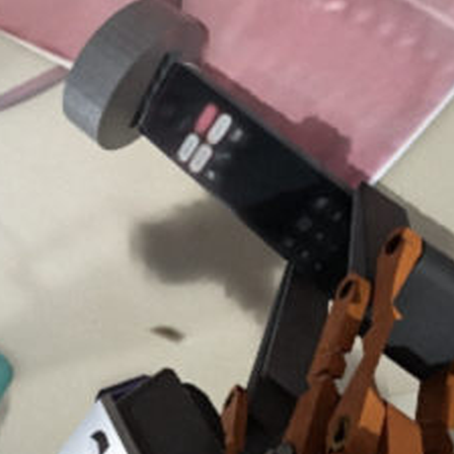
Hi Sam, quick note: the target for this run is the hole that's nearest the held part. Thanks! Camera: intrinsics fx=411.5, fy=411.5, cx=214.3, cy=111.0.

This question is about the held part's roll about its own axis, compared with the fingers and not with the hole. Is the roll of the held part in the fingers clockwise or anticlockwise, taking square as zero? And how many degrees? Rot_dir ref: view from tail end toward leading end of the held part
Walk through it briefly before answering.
Across its leading end, its midline runs from [143, 124] to [179, 60]
Square in the fingers, that would run from [145, 124] to [177, 61]
So it's rolled about 5° clockwise
Final answer: Clockwise, 5°
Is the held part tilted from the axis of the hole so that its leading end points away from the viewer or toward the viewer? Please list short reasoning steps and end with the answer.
If it were straight, the held part would be seen about 70° from end-on
It's seen about 67° from end-on
Its tail end leans 70 - 67 = 3° toward the viewer, so its leading end points away from the viewer
Final answer: Away
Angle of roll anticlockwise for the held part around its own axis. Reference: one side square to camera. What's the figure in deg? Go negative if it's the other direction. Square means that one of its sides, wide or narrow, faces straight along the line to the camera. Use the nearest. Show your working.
Across its leading end, its midline runs from [143, 124] to [179, 60]
Square to the camera, that would run from [135, 124] to [186, 63]
So it's rolled about 25° anticlockwise
Final answer: 25
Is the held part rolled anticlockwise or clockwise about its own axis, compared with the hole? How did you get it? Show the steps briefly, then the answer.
Across its leading end, its midline runs from [143, 124] to [179, 60]
Matched to the hole, that would run from [145, 124] to [178, 60]
So it's rolled about 5° clockwise
Final answer: Clockwise
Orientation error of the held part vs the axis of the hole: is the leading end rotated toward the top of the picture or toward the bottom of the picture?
Up
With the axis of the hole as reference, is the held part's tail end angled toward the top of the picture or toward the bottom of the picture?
Down
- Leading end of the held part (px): [160, 93]
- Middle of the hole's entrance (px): [155, 89]
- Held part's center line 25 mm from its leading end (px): [196, 123]
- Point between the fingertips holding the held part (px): [342, 239]
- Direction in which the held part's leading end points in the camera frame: [-0.75, -0.60, 0.27]
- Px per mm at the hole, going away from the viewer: 0.7
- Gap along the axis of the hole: 3.9 mm
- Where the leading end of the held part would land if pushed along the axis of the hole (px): [155, 89]
